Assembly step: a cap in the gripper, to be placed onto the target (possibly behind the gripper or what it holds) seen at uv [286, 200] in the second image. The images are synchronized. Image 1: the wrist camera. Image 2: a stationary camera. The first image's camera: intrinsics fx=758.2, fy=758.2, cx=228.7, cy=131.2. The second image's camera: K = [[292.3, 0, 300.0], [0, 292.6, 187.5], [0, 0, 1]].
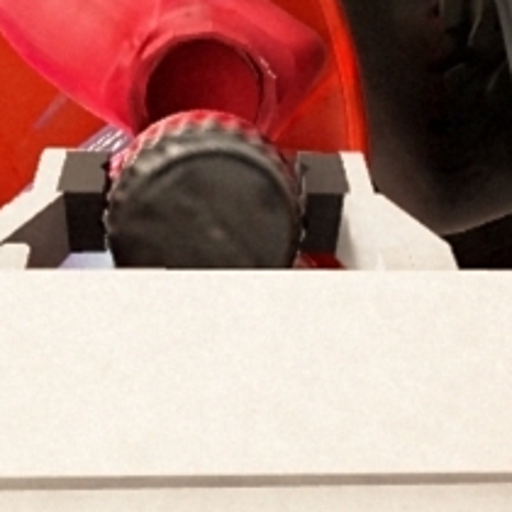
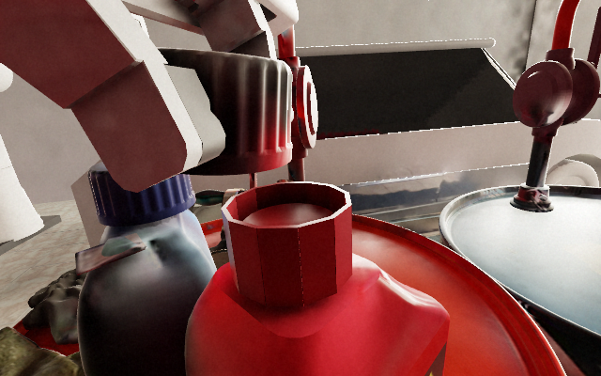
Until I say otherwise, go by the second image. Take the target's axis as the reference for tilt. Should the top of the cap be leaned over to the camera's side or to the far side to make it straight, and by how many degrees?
To the far side, 3 degrees.

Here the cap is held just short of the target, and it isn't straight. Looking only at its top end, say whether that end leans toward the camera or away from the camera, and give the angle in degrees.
Toward the camera, 3°

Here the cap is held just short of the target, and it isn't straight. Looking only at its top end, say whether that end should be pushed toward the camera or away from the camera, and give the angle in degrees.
Away from the camera, 3°

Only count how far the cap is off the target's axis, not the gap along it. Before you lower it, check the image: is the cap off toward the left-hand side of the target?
Yes

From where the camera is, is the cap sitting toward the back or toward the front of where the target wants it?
back

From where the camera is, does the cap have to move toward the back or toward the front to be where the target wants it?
front

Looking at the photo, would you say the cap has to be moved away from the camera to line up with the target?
No

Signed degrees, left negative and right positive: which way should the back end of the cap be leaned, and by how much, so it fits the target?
-7°

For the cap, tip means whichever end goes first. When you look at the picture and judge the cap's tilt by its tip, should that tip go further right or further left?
The tip should go further right.

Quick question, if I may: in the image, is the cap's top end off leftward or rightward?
It is off 7° rightward.
